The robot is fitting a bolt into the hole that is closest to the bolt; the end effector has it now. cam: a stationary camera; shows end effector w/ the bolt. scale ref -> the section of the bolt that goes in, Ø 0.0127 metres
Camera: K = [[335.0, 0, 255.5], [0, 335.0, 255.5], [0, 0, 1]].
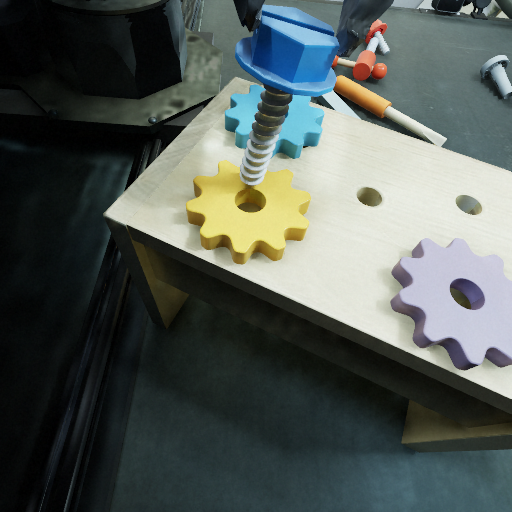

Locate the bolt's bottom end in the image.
(250, 178)
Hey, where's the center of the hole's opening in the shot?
(250, 200)
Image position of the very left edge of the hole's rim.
(234, 198)
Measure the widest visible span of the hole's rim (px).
31 px
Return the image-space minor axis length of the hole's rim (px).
24 px
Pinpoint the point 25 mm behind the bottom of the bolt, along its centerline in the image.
(266, 127)
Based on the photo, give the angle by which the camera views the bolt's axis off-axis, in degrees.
51 degrees
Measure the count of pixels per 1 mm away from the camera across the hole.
1.8
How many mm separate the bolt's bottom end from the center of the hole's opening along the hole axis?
4 mm
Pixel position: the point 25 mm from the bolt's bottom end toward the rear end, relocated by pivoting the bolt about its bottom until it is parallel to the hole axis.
(254, 128)
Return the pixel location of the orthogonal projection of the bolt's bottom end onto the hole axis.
(251, 193)
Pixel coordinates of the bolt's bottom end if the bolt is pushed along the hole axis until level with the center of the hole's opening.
(249, 184)
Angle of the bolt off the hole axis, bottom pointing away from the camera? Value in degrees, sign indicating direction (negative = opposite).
-5
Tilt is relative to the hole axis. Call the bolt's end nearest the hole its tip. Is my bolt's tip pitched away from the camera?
No.
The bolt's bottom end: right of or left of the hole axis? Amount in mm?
left, 1 mm
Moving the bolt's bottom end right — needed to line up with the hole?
yes
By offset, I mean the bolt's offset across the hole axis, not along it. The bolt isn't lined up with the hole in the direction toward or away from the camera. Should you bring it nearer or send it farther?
Nearer
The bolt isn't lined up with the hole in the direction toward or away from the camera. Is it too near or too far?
Too far
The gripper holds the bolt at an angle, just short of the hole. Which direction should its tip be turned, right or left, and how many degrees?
Right, 10 degrees
